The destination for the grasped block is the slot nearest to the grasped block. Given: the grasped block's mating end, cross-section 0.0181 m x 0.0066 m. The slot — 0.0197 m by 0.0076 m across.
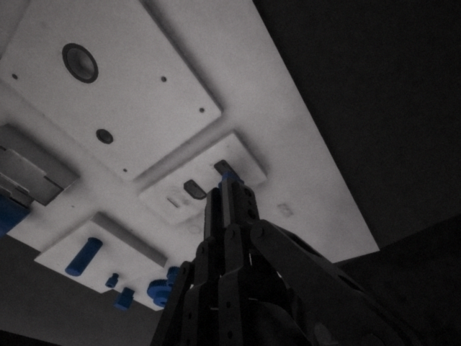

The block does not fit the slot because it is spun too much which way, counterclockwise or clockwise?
counterclockwise
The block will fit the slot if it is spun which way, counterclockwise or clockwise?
clockwise
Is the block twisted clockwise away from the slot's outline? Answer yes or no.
No
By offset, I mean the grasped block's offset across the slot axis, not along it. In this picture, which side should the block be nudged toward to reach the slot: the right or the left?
It should be nudged toward the left.
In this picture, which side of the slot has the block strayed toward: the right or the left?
It has strayed toward the right.
